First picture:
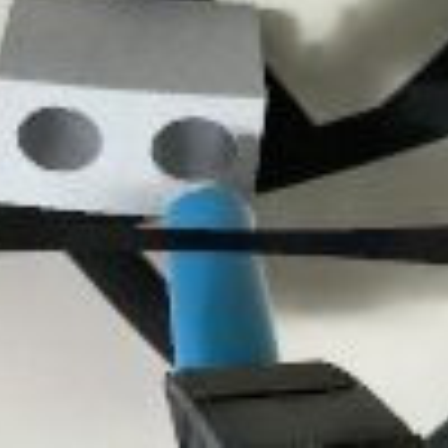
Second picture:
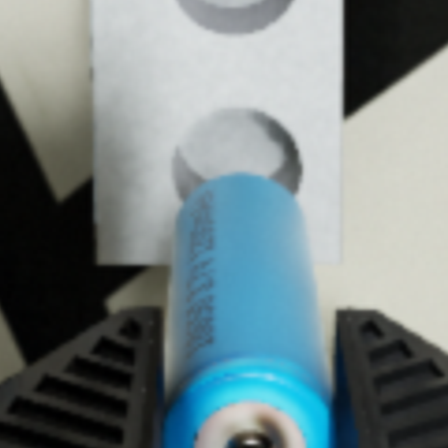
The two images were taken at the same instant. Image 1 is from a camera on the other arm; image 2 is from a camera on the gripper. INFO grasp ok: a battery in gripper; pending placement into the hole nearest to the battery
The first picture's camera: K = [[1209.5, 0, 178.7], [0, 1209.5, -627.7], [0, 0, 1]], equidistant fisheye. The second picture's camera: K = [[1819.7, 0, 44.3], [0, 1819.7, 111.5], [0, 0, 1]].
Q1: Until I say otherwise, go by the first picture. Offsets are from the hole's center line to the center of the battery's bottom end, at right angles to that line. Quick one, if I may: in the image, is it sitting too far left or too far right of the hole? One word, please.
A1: right
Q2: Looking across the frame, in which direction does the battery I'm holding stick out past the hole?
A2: To the right.
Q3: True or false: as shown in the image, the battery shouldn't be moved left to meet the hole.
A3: False
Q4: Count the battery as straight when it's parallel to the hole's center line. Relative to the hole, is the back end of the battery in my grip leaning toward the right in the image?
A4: Yes
